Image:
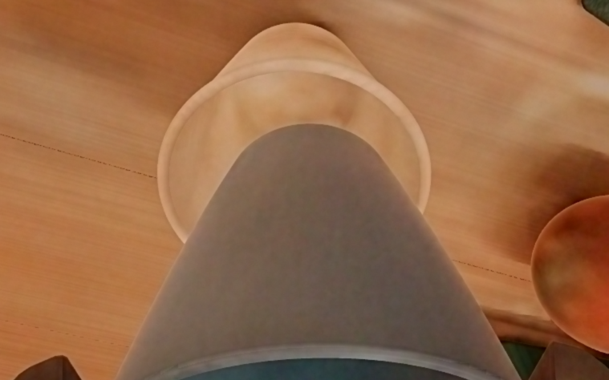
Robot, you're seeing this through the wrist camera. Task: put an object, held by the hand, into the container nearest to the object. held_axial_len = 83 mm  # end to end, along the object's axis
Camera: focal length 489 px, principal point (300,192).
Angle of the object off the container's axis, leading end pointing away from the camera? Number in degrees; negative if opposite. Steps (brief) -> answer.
If it were straight, the object would be seen about 34° from end-on
It's seen about 40° from end-on
Its back end leans 40 - 34 = 6° away from the camera, so its leading end points toward the camera
Final answer: -6

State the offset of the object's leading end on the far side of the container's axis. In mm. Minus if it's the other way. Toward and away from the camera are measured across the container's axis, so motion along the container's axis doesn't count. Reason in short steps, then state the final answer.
Leading end at (308,186), container at (293,195)
Gap along the axis ≈ 4.6 mm
Pushed straight in, it lands at (308,178)
Its miss has a component of 16.6 px toward the camera
Scale that way ≈ 2.56 px/mm
Offset = 16.6 / 2.56 = 6.5 mm
Final answer: -6.5

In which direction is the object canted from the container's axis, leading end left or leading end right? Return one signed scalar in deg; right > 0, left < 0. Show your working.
Leading end at (308,186)
50 mm back along its center line: (312,322)
If it were straight, that would be at (310,309)
The difference has a component of 2.6 px right
At about 4.34 px/mm, that's 2.6 / 4.34 = 0.6 mm
Its back end leans asin(0.6 / 50) = 1° that way, so its leading end points left
Final answer: -1

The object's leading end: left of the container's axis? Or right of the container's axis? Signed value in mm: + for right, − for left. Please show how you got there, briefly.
Leading end at (308,186), container at (293,195)
Gap along the axis ≈ 4.6 mm
Pushed straight in, it lands at (308,178)
Its miss has a component of 14.6 px right
Scale that way ≈ 3.09 px/mm
Offset = 14.6 / 3.09 = 4.7 mm
Final answer: +4.7
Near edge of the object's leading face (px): (310,120)
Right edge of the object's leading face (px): (385,186)
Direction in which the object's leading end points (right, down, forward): [-0.01, -0.65, 0.76]
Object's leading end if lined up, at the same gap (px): (293,203)
